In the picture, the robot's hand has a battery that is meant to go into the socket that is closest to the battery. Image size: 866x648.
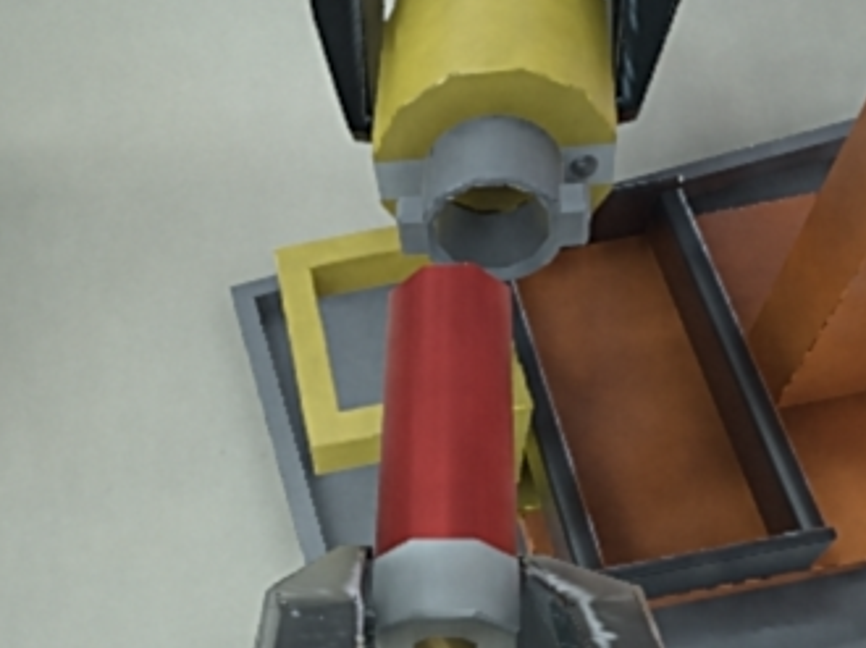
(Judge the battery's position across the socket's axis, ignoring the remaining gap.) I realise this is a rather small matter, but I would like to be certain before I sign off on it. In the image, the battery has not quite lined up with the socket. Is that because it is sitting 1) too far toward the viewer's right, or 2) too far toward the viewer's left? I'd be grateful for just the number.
2
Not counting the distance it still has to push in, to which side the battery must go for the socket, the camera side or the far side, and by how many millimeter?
To the far side, 10 mm.
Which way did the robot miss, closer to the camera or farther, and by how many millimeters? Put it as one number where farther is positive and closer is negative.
-10 mm
